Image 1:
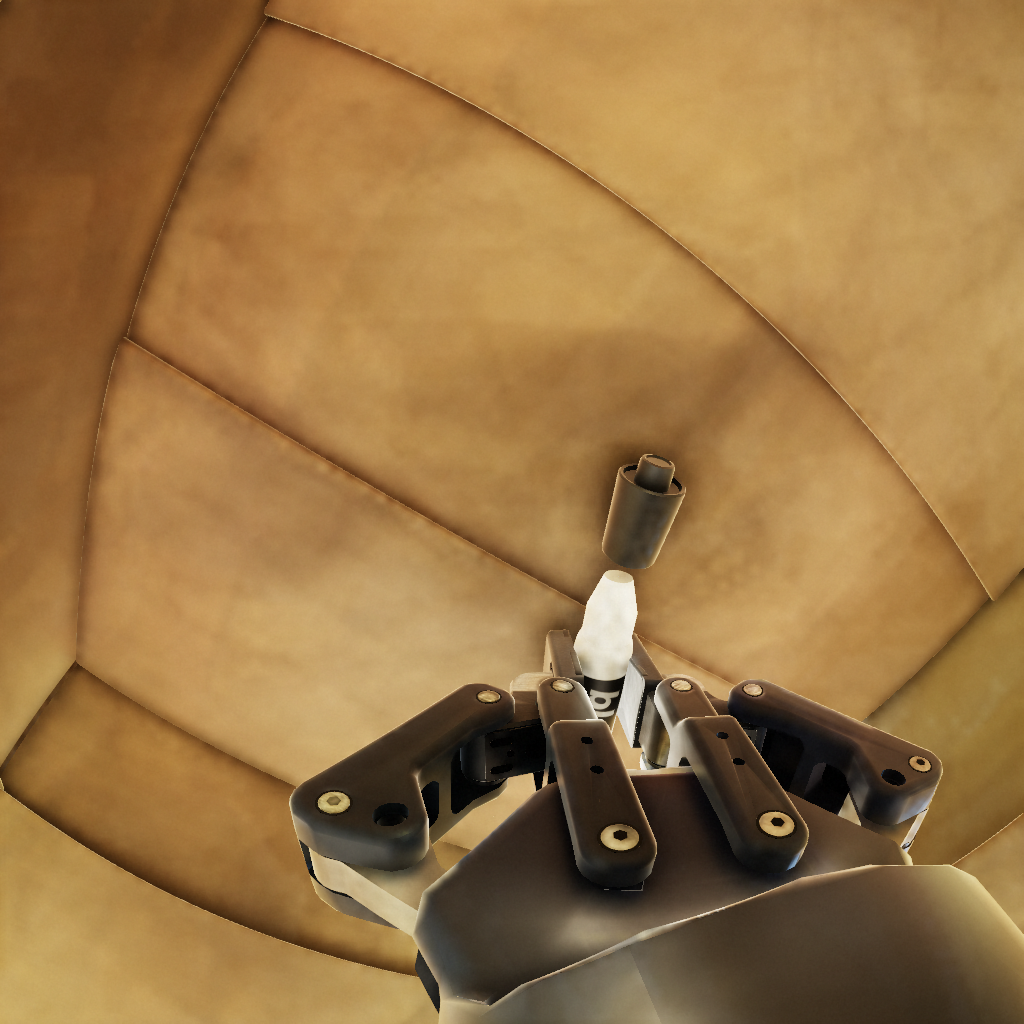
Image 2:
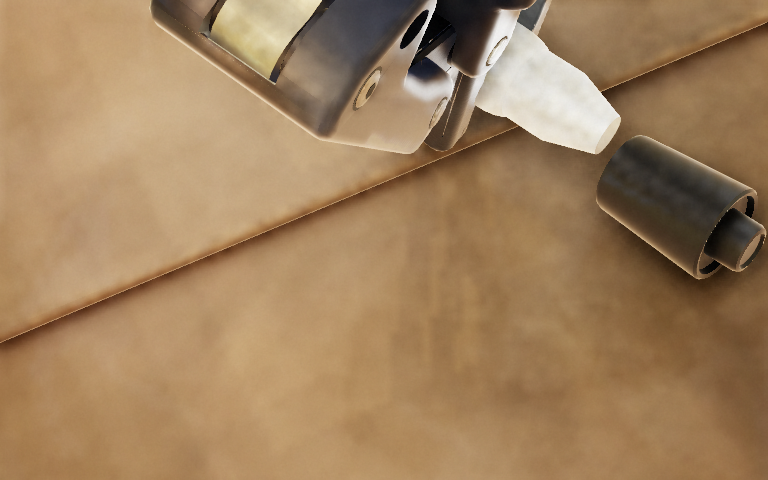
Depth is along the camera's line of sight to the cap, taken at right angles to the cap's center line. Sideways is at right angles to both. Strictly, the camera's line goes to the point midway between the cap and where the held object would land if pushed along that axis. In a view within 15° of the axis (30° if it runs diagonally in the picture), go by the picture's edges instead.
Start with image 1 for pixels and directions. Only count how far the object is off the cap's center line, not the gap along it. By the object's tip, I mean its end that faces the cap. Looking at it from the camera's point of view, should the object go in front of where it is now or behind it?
behind

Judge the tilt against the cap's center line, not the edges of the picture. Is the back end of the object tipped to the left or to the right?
right

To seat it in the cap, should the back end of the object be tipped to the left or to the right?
left

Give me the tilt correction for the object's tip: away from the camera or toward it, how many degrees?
Toward the camera, 8°

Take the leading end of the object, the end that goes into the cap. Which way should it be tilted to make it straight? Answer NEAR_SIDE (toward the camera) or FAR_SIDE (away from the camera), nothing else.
NEAR_SIDE
